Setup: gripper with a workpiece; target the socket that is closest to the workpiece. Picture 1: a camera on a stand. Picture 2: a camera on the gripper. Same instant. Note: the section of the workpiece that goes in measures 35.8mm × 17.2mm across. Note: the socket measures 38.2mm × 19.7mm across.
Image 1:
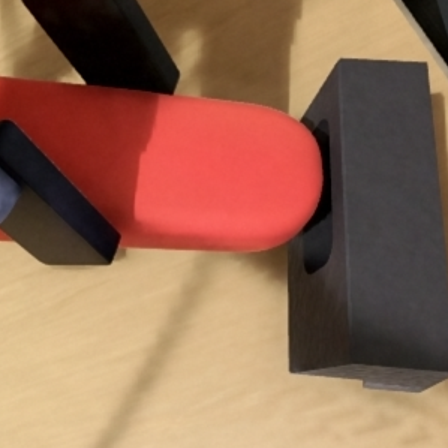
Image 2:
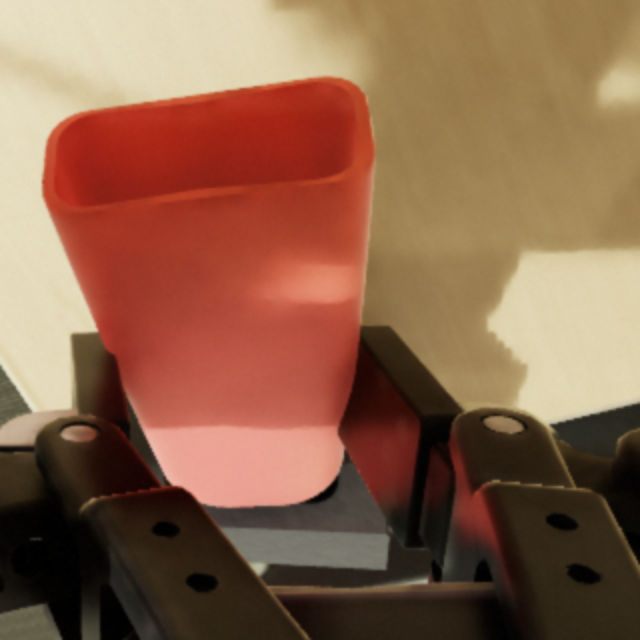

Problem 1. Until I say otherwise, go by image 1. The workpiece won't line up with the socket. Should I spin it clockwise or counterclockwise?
Spin it 5° clockwise.
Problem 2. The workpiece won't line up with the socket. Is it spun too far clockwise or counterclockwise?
It's spun 5° too far counterclockwise.
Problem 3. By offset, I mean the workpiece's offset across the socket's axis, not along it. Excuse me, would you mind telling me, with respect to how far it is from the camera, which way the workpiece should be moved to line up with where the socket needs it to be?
Farther from the camera
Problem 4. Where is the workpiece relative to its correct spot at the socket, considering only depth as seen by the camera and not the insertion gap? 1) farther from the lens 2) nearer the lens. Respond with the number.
2
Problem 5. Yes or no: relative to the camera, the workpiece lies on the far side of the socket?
No
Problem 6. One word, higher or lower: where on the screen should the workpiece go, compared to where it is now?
lower
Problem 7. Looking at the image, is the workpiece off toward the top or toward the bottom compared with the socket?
It's off toward the top of the image.
